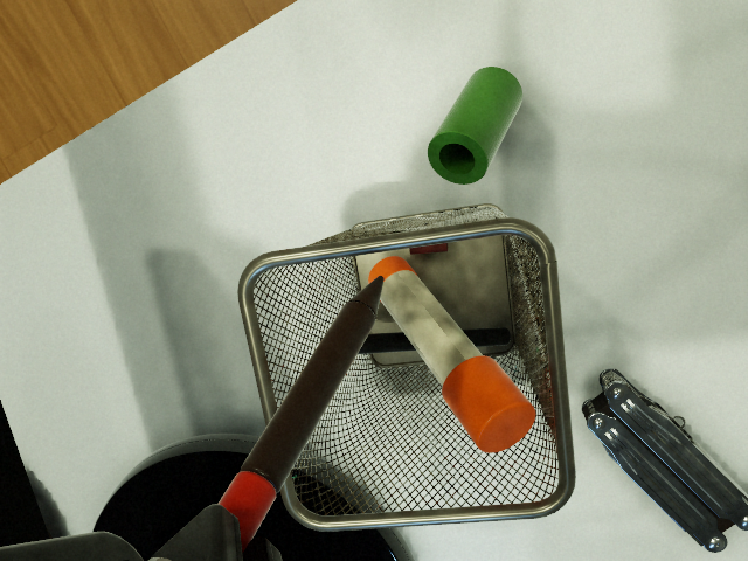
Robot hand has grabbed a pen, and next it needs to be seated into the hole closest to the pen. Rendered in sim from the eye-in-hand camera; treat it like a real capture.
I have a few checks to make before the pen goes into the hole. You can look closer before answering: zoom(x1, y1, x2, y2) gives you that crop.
zoom(260, 110, 610, 460)
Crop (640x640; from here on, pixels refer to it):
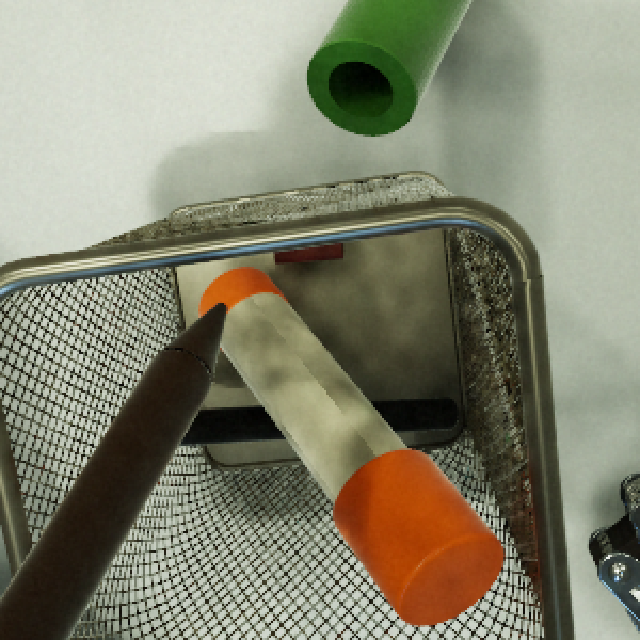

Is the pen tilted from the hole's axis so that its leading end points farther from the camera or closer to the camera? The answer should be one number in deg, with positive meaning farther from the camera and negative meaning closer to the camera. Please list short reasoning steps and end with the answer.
Leading end at (222, 306)
50 mm back along its center line: (86, 532)
If it were straight, that would be at (81, 550)
The difference has a component of 15.9 px closer to the camera
At about 2.98 px/mm, that's 15.9 / 2.98 = 5.3 mm
Its rear end leans asin(5.3 / 50) = 6° that way, so its leading end points farther from the camera
Answer: +6

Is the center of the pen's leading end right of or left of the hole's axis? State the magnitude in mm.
Left, 2.2 mm

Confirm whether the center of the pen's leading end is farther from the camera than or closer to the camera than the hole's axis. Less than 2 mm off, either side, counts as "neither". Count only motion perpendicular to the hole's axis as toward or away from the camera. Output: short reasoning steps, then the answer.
Leading end at (222, 306), hole at (360, 90)
Gap along the axis ≈ 56.0 mm
Pushed straight in, it lands at (337, 107)
Its miss has a component of 26.1 px farther from the camera
Scale that way ≈ 3.97 px/mm
Offset = 26.1 / 3.97 = 6.6 mm
Answer: Farther
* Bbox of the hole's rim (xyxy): [328, 61, 393, 117]
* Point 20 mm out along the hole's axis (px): (323, 155)
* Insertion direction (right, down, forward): [0.41, -0.69, 0.59]
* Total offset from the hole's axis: 6.9 mm
